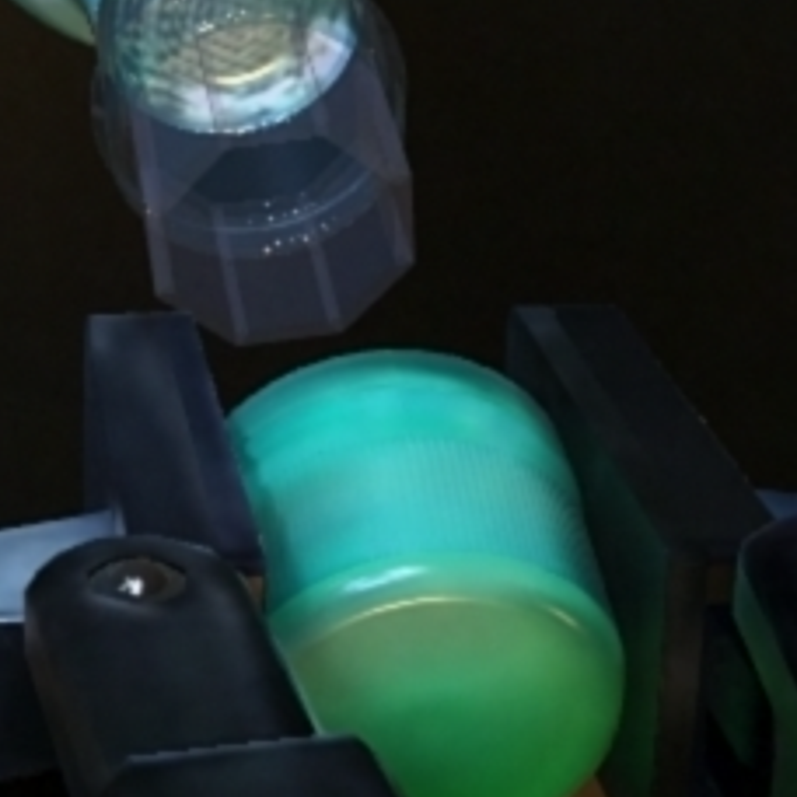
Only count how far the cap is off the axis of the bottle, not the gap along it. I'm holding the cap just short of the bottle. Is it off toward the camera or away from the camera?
It's off away from the camera.

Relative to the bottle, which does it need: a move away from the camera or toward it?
toward

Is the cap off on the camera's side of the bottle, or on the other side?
the other side

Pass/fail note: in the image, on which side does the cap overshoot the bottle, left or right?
Right

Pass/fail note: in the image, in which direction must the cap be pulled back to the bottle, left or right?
Left
